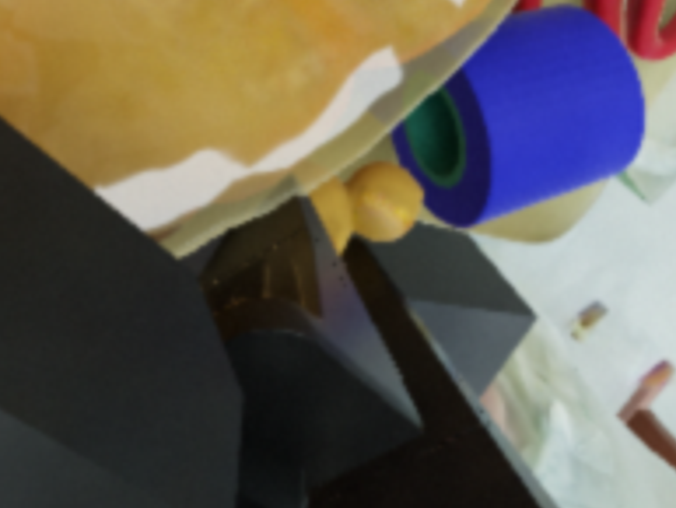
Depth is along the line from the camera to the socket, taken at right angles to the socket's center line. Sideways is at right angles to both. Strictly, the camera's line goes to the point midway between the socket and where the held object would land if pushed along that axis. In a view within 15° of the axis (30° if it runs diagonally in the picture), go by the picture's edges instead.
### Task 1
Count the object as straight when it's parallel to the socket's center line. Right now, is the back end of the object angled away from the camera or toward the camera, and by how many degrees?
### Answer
Away from the camera, 15 degrees
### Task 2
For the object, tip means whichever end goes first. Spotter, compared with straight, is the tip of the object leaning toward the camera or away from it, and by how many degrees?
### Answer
Toward the camera, 15°
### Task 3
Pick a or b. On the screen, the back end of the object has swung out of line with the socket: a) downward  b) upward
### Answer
b
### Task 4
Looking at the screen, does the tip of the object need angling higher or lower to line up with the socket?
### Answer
Higher
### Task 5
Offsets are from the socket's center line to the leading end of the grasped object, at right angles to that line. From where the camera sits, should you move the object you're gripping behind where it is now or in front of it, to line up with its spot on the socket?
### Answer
Behind
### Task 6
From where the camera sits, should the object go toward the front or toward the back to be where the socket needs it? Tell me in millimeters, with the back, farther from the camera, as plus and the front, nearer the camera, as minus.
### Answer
+4.5 mm
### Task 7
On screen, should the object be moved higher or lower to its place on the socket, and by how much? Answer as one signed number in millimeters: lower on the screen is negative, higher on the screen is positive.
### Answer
+14.4 mm
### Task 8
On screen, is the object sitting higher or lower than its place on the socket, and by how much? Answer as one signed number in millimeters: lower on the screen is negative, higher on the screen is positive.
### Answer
-14.4 mm
